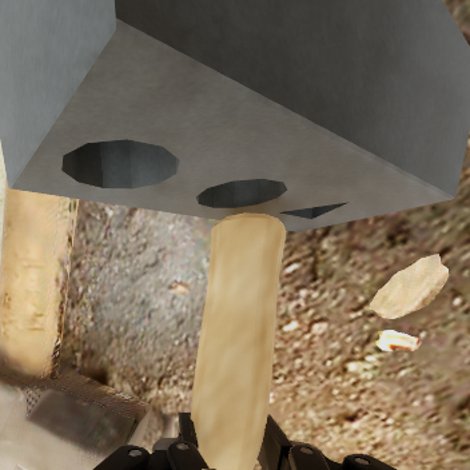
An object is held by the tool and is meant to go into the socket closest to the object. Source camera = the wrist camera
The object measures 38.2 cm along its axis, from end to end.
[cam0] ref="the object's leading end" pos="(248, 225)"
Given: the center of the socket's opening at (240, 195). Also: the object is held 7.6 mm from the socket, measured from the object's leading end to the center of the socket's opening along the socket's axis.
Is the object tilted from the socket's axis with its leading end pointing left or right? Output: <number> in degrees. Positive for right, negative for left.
5
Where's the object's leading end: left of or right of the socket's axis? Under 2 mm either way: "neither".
Right
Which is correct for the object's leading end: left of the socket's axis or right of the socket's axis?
Right
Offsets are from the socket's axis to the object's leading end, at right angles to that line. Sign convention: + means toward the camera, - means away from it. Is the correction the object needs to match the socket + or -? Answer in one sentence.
The correction is +.
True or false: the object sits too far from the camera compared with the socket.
True
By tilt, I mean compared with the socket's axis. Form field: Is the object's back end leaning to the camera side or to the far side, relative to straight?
The back end leans 8° to the camera side.
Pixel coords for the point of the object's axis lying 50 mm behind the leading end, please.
(236, 338)
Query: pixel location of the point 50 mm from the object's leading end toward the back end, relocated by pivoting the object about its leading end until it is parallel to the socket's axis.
(244, 338)
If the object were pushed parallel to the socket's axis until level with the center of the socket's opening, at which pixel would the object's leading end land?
(249, 206)
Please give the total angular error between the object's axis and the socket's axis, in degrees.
9°
